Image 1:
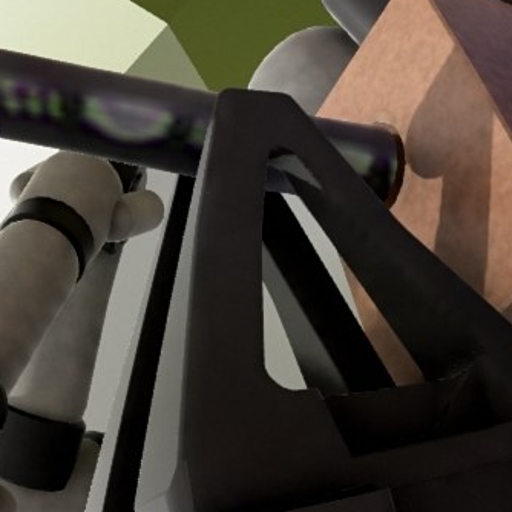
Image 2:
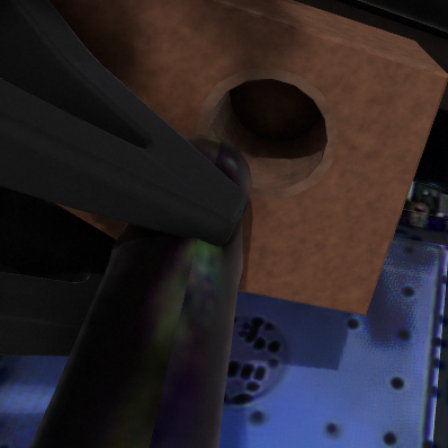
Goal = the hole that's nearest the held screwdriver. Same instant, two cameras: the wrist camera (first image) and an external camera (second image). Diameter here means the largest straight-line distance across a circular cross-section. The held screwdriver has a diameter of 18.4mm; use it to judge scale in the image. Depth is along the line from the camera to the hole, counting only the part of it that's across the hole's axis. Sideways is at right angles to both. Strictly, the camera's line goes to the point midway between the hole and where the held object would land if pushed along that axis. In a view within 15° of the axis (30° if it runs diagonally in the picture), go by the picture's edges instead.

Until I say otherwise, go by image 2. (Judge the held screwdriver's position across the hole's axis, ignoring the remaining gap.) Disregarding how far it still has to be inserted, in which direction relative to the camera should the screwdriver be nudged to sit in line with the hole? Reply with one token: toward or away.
toward

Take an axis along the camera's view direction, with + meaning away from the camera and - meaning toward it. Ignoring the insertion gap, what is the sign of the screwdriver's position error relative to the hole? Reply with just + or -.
+

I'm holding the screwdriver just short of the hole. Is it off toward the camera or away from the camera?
It's off away from the camera.

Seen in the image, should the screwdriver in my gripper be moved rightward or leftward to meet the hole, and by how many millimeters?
Rightward, 8.9 mm

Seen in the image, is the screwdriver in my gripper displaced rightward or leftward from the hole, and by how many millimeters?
Leftward, 8.9 mm

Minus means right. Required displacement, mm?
-8.9 mm

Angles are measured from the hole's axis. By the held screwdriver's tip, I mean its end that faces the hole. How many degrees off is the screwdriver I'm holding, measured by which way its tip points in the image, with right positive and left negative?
-4°

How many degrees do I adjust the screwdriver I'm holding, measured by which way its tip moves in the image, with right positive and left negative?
4°

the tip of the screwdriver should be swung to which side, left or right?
right
